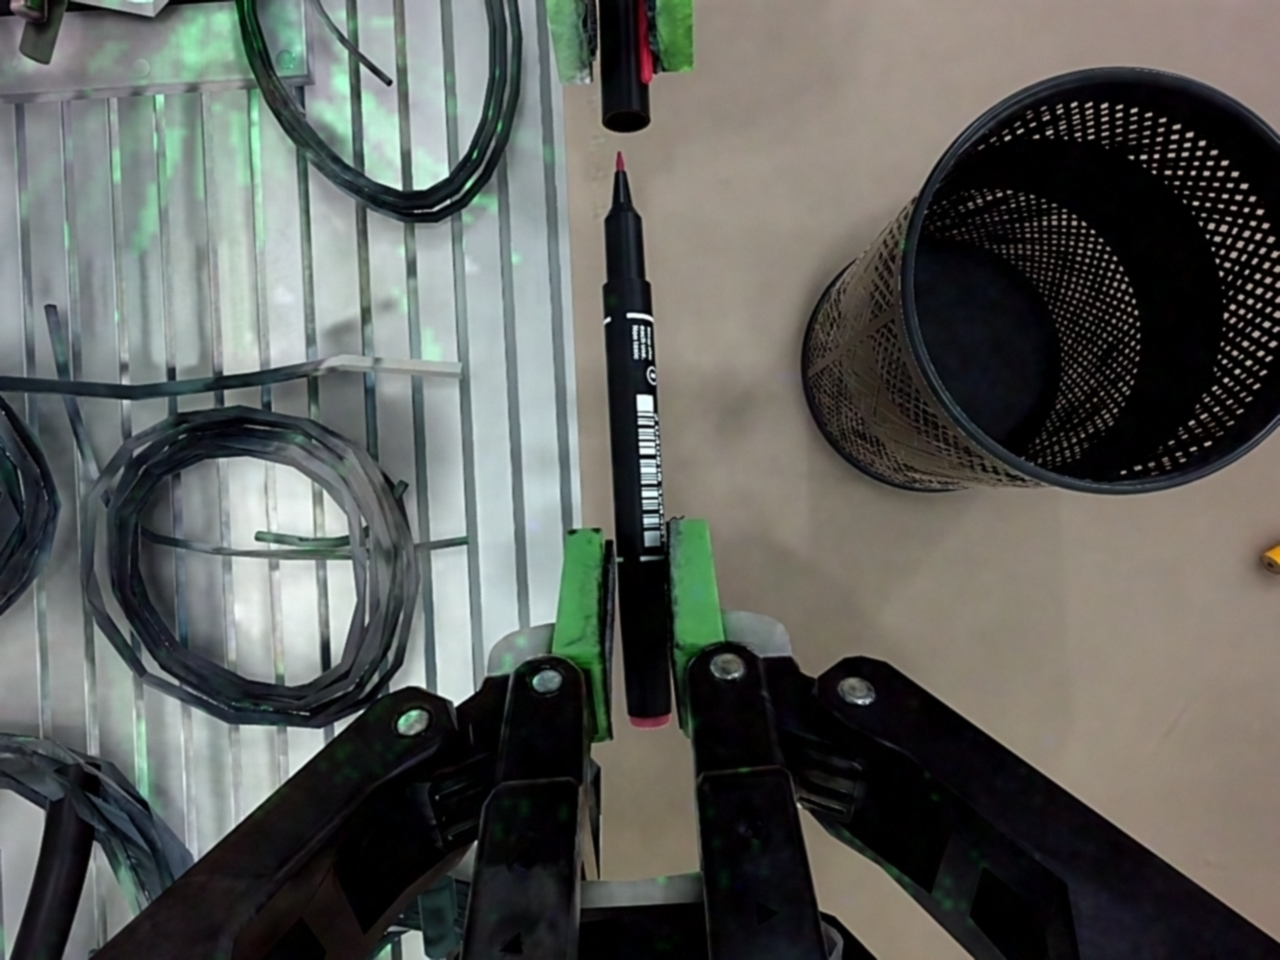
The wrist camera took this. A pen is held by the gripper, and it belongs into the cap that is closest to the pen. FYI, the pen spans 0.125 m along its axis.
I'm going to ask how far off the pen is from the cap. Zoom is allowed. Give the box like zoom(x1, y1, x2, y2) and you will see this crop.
zoom(460, 50, 700, 290)
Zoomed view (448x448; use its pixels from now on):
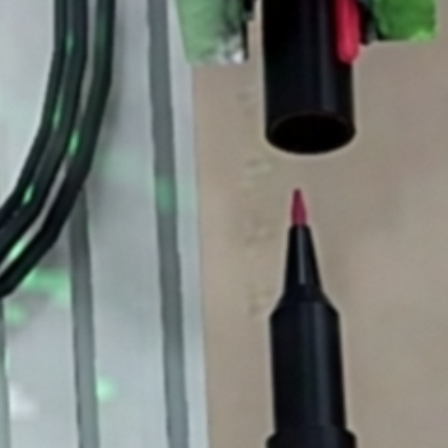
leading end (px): [297, 189]
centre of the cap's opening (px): [310, 133]
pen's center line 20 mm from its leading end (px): [306, 351]
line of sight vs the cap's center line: 64°
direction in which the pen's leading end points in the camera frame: [-0.05, -0.99, 0.09]
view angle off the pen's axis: 61°
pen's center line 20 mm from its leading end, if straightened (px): [303, 356]
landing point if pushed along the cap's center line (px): [295, 141]

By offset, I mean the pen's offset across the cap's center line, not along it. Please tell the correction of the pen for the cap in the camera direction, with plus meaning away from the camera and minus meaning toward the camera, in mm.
-1.9 mm

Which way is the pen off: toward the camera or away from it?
Away from the camera, 1.9 mm.

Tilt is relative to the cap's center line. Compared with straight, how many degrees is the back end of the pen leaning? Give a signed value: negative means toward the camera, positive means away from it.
-5°

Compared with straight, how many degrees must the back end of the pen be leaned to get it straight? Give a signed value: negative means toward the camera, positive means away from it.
+5°

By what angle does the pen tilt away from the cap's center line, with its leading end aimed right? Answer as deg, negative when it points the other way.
-1

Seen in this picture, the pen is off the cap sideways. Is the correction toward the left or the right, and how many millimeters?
Toward the right, 1.8 mm
